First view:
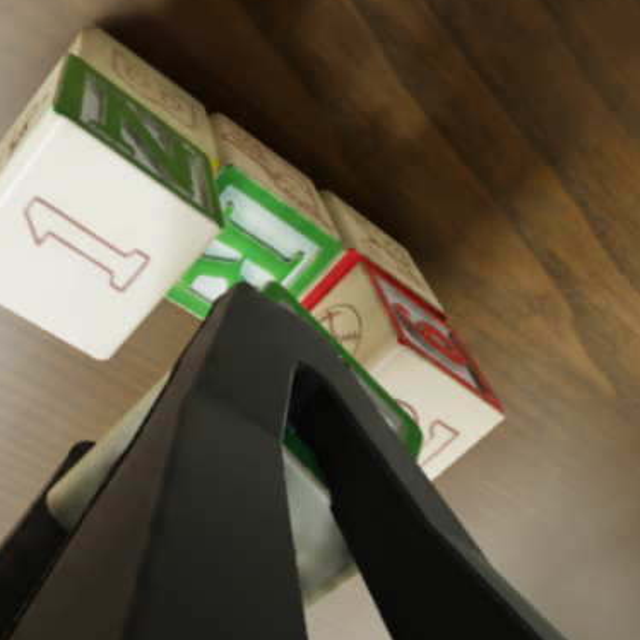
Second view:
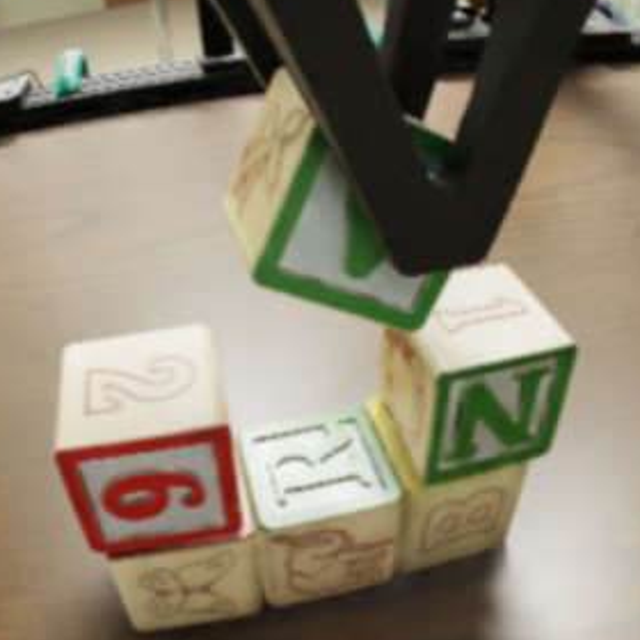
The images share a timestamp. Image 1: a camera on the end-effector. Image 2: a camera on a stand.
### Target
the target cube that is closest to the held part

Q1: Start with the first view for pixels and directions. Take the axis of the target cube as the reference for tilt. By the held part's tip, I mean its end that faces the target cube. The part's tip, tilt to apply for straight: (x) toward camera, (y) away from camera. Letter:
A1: x

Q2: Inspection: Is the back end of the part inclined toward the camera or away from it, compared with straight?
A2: The back end is inclined 20° toward the camera.

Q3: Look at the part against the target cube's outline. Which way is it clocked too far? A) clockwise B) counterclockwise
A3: A

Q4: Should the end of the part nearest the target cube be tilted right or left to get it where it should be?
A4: left
